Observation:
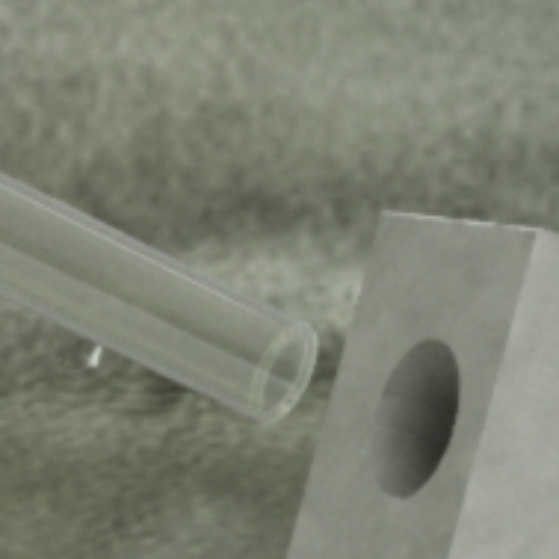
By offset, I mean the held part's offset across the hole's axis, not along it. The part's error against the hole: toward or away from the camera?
Toward
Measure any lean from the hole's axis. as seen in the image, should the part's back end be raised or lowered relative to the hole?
it should be lowered.
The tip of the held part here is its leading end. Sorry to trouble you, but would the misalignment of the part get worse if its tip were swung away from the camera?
No
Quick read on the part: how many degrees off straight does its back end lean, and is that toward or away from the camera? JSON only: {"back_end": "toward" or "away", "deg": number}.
{"back_end": "away", "deg": 2.8}
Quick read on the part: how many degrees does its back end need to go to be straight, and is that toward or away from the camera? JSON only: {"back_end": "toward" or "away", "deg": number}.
{"back_end": "toward", "deg": 2.8}
